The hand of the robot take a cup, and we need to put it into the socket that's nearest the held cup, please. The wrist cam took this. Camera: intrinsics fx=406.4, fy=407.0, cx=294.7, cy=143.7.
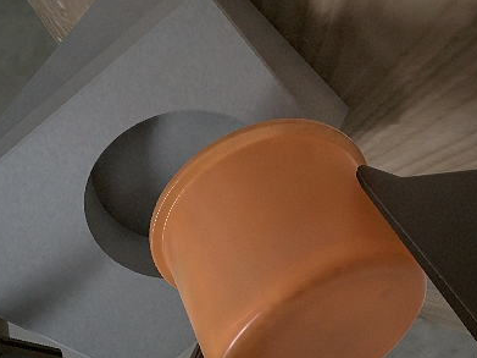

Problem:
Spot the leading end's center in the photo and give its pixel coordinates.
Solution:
[268, 217]
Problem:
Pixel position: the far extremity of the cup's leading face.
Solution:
[284, 281]
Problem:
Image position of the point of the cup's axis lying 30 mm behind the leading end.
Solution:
[314, 307]
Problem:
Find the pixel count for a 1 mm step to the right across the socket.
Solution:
3.1
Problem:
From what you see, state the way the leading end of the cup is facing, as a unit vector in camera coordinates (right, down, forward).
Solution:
[-0.39, -0.53, 0.75]
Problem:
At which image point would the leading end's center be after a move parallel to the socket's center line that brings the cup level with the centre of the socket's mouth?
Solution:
[242, 166]
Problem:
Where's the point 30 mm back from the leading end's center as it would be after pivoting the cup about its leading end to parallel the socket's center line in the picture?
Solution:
[307, 294]
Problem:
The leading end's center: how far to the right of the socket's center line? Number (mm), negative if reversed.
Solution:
19.9
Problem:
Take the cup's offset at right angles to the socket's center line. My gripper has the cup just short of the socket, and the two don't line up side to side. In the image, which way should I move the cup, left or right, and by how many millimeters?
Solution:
Left, 19.9 mm
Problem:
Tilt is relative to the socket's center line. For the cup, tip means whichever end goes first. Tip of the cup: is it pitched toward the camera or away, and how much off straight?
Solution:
Toward, 10.2°
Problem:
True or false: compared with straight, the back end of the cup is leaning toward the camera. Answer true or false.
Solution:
false
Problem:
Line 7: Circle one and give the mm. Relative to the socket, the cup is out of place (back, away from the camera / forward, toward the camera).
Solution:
Forward, toward the camera, 5.9 mm
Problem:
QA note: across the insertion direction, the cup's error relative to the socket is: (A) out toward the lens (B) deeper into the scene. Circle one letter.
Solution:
A
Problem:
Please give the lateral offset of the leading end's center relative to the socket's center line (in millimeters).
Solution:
20.7 mm
